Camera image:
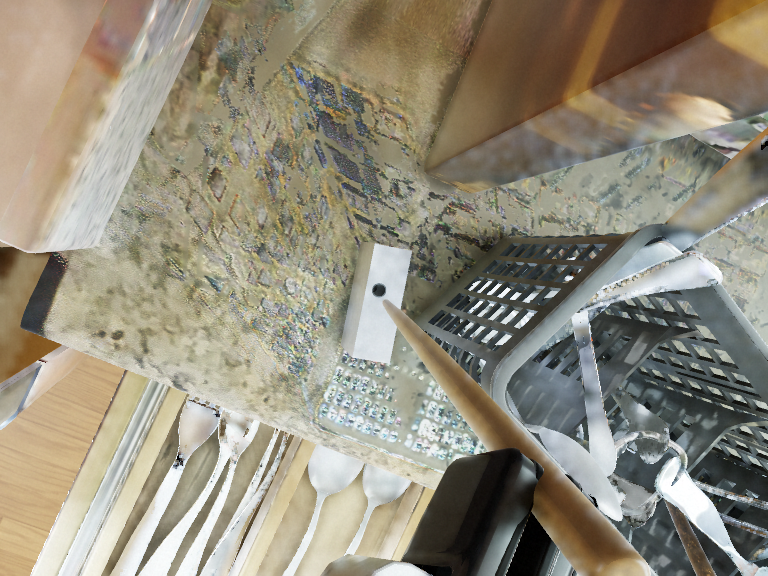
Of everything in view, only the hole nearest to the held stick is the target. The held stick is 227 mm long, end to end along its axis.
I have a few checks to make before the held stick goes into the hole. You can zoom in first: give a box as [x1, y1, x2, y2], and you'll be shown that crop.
[340, 250, 440, 350]
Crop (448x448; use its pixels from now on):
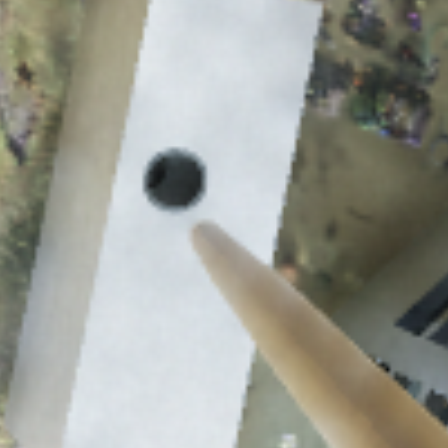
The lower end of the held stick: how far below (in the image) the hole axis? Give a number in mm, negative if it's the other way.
3
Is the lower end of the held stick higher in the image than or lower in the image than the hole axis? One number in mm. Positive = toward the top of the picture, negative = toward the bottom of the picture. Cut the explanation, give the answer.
-3
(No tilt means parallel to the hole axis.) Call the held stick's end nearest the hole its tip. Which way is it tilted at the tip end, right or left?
right
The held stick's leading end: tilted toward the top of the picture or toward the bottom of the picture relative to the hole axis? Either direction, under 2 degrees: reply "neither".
Up
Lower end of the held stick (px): [204, 234]
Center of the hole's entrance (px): [175, 180]
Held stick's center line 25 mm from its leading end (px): [240, 278]
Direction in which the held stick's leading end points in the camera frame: [-0.13, -0.14, 0.98]
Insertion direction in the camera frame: [-0.21, -0.08, 0.98]
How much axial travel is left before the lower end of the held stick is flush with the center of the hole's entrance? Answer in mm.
Unclear from nearly end-on: about 10 to 45 mm. A side view would settle it.
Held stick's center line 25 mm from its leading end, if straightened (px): [261, 261]
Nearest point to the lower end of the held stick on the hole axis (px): [231, 203]
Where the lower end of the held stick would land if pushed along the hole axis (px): [150, 209]
